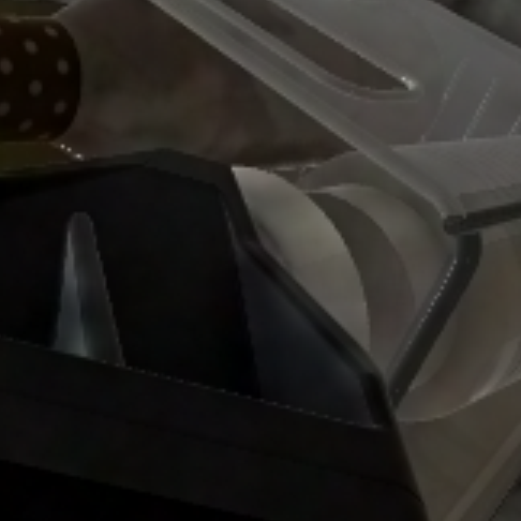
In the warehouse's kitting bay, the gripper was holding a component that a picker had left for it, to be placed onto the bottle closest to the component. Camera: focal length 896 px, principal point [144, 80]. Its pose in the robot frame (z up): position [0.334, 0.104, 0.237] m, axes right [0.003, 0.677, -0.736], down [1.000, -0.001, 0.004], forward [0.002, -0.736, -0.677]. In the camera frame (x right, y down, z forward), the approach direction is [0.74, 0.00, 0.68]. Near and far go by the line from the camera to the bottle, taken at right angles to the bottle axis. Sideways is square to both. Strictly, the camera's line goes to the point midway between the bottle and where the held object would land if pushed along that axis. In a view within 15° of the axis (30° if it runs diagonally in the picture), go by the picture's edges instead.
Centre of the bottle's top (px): [317, 300]
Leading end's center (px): [252, 299]
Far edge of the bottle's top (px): [240, 320]
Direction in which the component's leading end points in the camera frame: [0.71, -0.06, 0.70]
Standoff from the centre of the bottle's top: 17 mm
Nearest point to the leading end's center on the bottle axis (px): [257, 317]
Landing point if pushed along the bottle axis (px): [313, 284]
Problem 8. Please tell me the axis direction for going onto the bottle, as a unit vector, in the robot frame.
[0.00, 0.00, -1.00]
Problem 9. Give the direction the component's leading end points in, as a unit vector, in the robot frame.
[-0.06, -0.03, -1.00]
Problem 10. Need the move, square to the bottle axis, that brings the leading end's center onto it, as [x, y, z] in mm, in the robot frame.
[2.8, 1.1, 0.0]
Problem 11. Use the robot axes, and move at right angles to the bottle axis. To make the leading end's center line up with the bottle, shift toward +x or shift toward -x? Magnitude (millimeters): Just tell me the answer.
+x, 3 mm
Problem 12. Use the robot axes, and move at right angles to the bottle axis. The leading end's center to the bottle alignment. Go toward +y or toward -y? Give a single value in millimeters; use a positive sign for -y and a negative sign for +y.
-1
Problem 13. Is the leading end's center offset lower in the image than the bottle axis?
No
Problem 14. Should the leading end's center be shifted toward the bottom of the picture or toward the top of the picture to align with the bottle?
Down
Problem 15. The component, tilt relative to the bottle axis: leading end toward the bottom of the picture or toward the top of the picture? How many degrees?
Up, 4 degrees
